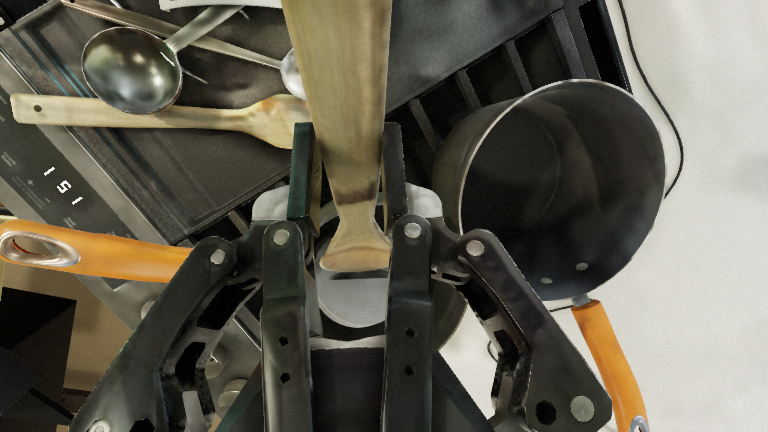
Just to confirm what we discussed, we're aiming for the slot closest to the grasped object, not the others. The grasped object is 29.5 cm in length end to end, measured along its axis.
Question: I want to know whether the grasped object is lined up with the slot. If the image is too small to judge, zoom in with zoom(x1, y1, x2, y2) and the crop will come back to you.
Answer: zoom(280, 100, 540, 360)
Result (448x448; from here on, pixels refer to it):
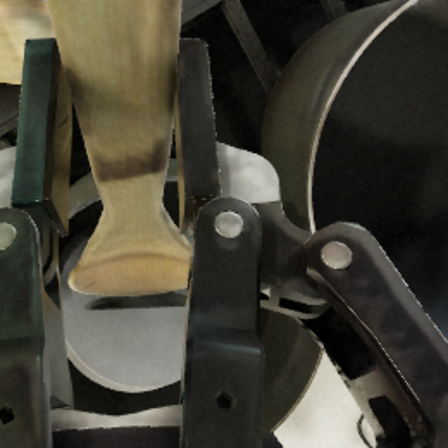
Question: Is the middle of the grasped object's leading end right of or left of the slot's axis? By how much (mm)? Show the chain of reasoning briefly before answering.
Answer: Leading end at (140, 291), slot at (143, 299)
Gap along the axis ≈ 12.7 mm
Pushed straight in, it lands at (136, 296)
Its miss has a component of 7.4 px left
Scale that way ≈ 1.8 px/mm
Offset = 7.4 / 1.8 = 4.1 mm
Final answer: left, 4.1 mm
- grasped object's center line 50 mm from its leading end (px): (138, 265)
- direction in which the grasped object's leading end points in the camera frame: [-0.04, 0.37, 0.93]
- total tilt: 11°
